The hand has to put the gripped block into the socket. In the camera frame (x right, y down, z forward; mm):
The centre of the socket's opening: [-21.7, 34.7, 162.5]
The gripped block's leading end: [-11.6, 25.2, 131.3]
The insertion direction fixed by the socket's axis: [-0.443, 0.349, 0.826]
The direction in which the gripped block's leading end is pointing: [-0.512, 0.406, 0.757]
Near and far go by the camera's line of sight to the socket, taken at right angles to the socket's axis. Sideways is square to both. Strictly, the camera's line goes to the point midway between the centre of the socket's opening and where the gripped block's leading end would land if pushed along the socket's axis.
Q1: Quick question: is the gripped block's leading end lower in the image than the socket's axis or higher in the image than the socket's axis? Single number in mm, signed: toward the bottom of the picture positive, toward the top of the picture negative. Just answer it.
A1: 0.2
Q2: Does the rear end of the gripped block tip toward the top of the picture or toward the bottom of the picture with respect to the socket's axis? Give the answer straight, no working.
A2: Up
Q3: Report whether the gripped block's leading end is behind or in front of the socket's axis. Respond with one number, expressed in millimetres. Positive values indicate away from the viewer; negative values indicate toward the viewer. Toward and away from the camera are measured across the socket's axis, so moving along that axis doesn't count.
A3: -6.3
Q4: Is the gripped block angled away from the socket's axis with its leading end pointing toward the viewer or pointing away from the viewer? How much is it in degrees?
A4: 6° toward
